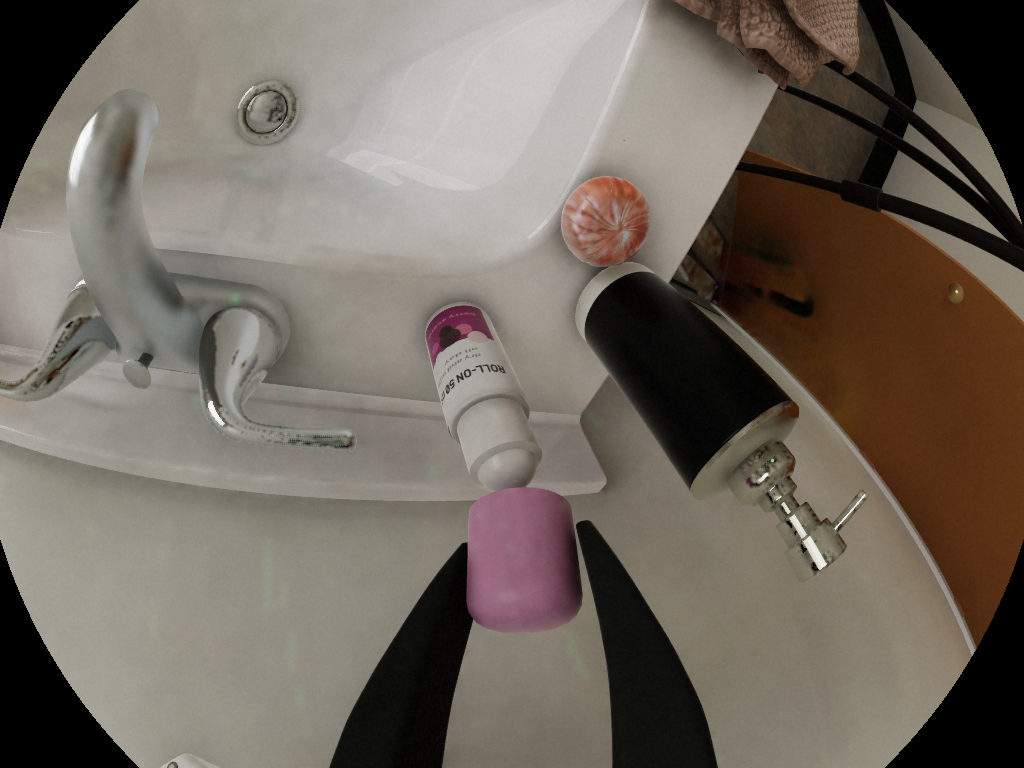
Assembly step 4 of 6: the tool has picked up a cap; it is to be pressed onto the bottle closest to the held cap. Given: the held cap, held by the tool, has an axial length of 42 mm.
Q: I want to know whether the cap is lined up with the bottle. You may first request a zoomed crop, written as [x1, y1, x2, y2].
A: [400, 420, 610, 630]
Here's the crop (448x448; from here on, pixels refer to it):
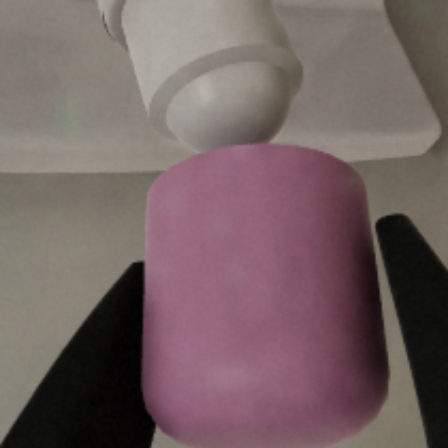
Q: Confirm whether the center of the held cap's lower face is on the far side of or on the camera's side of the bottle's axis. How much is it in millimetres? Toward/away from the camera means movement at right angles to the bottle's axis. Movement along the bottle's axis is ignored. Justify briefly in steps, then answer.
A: Leading end at (256, 203), bottle at (246, 146)
Gap along the axis ≈ 12.5 mm
Pushed straight on, it lands at (234, 143)
Its miss has a component of 7.6 px towards the camera
Scale that way ≈ 2.67 px/mm
Offset = 7.6 / 2.67 = 2.8 mm
Answer: 2.8 mm to the camera's side
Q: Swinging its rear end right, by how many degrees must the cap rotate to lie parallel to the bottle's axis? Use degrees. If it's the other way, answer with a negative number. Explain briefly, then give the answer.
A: Leading end at (256, 203)
30 mm back along its center line: (265, 371)
If it were straight, that would be at (319, 365)
The difference has a component of 51.8 px left
At about 6.71 px/mm, that's 51.8 / 6.71 = 7.7 mm
Its rear end leans asin(7.7 / 30) = 15° that way, so its leading end points right
Answer: 15
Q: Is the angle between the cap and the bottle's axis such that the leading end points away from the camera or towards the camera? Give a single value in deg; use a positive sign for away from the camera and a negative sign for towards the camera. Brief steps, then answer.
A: If it were straight, the cap would be seen about 66° from end-on
It's seen about 60° from end-on
Its rear end leans 66 - 60 = 6° towards the camera, so its leading end points away from the camera
Answer: 6
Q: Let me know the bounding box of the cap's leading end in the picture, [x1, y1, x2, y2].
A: [147, 142, 365, 251]
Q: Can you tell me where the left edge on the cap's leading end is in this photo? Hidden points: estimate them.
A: (151, 215)
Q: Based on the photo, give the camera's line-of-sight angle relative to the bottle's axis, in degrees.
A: 62
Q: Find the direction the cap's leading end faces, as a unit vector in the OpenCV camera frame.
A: [-0.03, -0.64, 0.77]
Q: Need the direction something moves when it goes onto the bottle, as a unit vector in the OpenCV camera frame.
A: [-0.30, -0.66, 0.69]
